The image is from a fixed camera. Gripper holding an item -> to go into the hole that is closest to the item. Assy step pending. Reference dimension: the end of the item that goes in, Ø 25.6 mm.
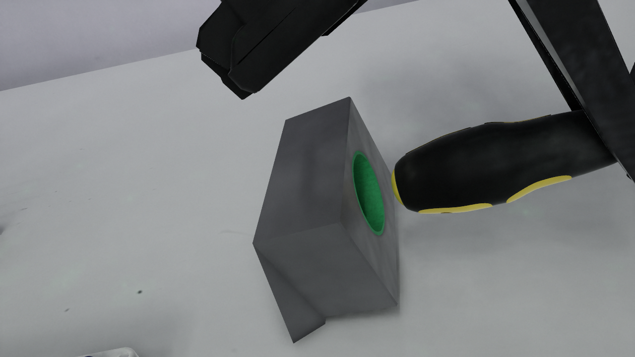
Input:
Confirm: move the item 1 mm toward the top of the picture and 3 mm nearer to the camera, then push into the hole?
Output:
Yes. It's already straight, so go ahead.

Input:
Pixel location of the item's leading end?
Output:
(393, 188)

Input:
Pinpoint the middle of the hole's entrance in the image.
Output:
(369, 192)

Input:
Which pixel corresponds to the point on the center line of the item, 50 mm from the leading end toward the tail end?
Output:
(553, 148)

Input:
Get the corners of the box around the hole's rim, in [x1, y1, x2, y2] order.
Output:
[353, 154, 383, 231]

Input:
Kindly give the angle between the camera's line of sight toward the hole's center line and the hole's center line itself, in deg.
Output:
73.3 degrees

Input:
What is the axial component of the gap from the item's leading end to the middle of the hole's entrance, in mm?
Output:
8 mm

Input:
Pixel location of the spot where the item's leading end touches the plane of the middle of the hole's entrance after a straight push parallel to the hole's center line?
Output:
(372, 194)
